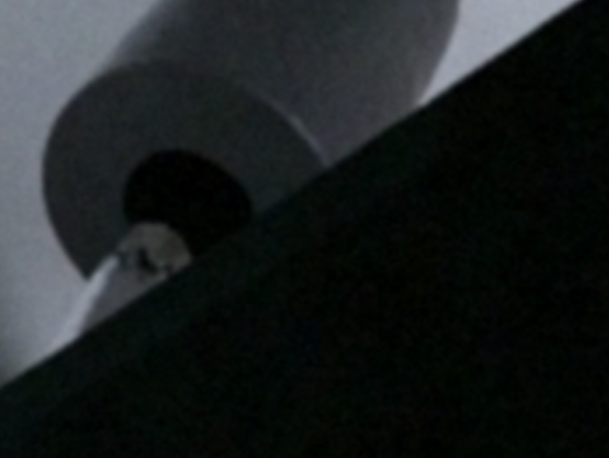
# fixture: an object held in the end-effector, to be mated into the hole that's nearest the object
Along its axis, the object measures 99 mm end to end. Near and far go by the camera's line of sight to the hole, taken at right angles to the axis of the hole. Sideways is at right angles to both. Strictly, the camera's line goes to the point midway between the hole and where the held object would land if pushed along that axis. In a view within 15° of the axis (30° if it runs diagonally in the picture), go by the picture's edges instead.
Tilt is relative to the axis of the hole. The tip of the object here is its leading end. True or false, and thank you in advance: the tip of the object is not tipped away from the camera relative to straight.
False
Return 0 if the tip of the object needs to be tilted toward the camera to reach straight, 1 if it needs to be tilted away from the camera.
0
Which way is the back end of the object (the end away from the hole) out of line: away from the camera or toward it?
Toward it
